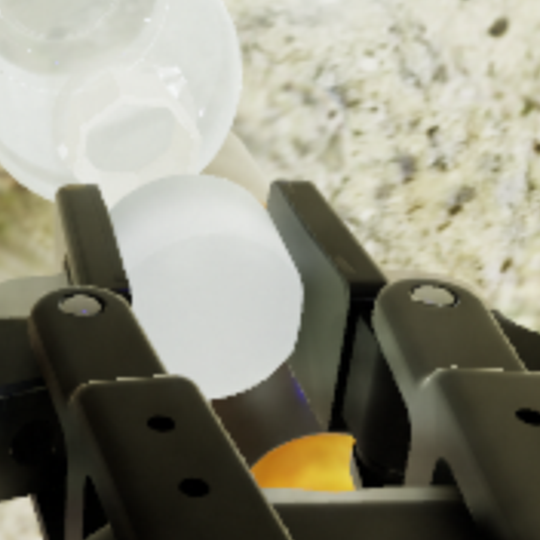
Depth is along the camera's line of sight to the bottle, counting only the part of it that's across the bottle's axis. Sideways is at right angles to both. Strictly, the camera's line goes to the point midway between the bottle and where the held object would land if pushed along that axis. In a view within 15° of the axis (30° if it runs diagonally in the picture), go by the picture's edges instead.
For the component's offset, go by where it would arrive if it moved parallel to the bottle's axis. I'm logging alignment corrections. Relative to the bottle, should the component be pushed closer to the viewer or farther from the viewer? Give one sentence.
It should be pushed closer to the viewer.
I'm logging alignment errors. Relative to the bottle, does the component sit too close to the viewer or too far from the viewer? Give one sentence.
It sits too far from the viewer.
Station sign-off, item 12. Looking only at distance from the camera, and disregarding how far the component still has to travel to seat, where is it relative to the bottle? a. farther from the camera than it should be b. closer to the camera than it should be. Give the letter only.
a
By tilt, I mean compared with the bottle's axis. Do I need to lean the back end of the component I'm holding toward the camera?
Yes.
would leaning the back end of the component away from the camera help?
no
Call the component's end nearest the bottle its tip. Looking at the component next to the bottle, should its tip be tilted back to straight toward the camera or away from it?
Its tip should be tilted back away from the camera.
